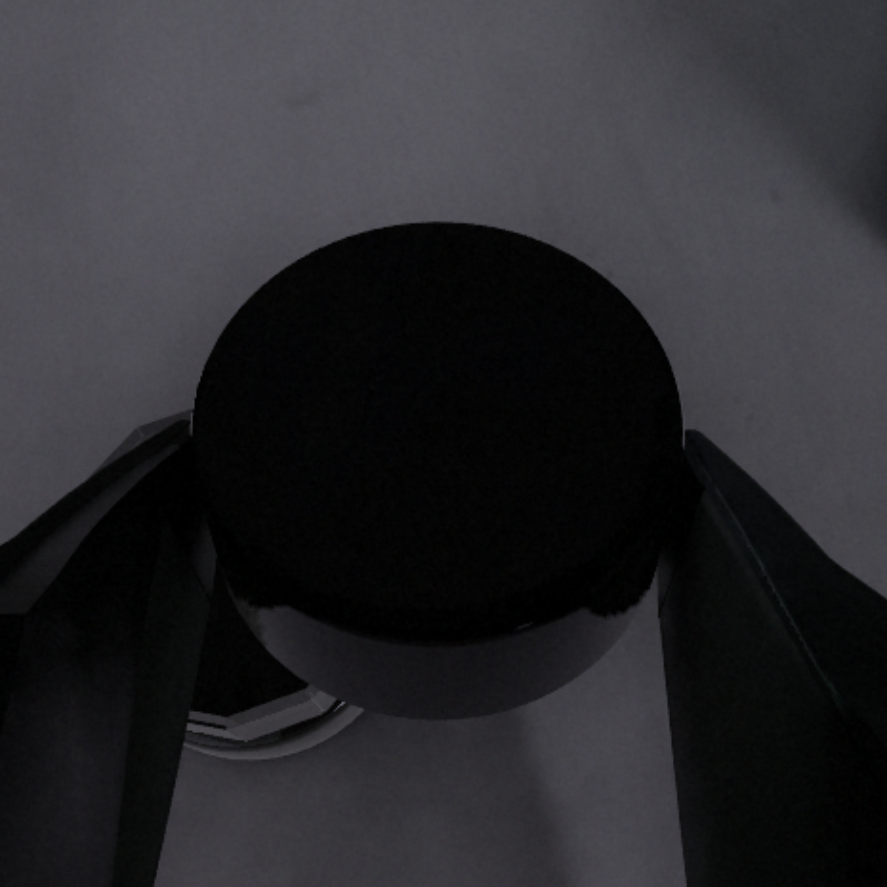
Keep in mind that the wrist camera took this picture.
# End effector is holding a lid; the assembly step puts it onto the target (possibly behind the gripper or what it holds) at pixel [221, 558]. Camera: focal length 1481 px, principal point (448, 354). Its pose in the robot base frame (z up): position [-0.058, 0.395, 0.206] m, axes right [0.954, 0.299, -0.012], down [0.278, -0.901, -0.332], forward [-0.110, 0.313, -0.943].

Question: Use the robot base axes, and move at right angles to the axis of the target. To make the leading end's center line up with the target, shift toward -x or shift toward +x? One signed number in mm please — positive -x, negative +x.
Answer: 25

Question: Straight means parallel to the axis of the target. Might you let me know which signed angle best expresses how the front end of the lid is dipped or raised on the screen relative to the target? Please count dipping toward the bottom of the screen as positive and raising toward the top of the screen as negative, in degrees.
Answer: +15°

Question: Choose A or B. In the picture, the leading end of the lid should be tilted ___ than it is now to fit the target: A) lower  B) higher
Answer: B

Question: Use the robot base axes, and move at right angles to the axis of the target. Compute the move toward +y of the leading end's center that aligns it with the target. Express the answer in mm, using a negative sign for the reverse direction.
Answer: -8

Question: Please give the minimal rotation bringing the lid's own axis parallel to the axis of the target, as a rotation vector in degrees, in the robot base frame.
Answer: [14, 4, 0]

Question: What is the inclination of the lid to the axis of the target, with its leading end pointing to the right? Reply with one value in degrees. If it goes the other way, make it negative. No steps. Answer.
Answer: 0

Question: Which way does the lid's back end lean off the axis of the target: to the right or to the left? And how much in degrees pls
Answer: 0°

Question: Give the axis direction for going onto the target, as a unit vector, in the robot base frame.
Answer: [0.00, 0.00, -1.00]
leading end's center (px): (438, 504)
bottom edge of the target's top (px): (213, 728)
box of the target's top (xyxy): [58, 401, 386, 727]
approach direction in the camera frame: [0.01, 0.33, 0.94]
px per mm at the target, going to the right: 8.4

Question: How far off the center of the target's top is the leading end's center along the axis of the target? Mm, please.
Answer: Unclear from nearly end-on: probably 21 to 40 mm. A look from the side would settle it.
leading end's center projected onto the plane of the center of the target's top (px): (443, 557)
